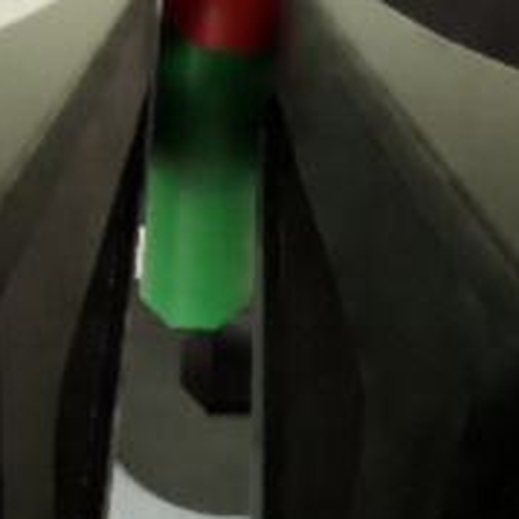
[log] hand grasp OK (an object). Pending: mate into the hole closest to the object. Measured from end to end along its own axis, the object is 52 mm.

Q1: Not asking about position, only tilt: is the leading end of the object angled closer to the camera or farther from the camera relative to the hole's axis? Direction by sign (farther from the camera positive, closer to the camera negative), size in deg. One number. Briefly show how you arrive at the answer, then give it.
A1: Leading end at (195, 282)
30 mm back along its center line: (220, 74)
If it were straight, that would be at (195, 79)
The difference has a component of 5.5 px farther from the camera
At about 7.31 px/mm, that's 5.5 / 7.31 = 0.8 mm
Its back end leans asin(0.8 / 30) = 2° that way, so its leading end points closer to the camera
=> -2
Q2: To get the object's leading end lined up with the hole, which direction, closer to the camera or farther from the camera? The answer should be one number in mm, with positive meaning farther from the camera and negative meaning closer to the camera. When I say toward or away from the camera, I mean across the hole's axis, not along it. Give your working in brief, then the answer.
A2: Leading end at (195, 282), hole at (232, 362)
Gap along the axis ≈ 19.7 mm
Pushed straight in, it lands at (195, 387)
Its miss has a component of 24.1 px closer to the camera
Scale that way ≈ 7.89 px/mm
Offset = 24.1 / 7.89 = 3.1 mm
=> +3.1
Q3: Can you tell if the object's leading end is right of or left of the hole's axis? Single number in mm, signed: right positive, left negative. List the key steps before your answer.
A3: Leading end at (195, 282), hole at (232, 362)
Gap along the axis ≈ 19.7 mm
Pushed straight in, it lands at (195, 387)
Its miss has a component of 36.8 px left
Scale that way ≈ 8.17 px/mm
Offset = 36.8 / 8.17 = 4.5 mm
=> -4.5
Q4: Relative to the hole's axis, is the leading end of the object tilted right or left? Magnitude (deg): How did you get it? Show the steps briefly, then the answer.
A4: Leading end at (195, 282)
30 mm back along its center line: (220, 74)
If it were straight, that would be at (195, 79)
The difference has a component of 24.7 px right
At about 10.5 px/mm, that's 24.7 / 10.5 = 2.4 mm
Its back end leans asin(2.4 / 30) = 5° that way, so its leading end points left
=> left, 5°
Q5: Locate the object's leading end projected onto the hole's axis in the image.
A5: (235, 258)
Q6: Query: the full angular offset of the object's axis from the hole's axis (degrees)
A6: 5°
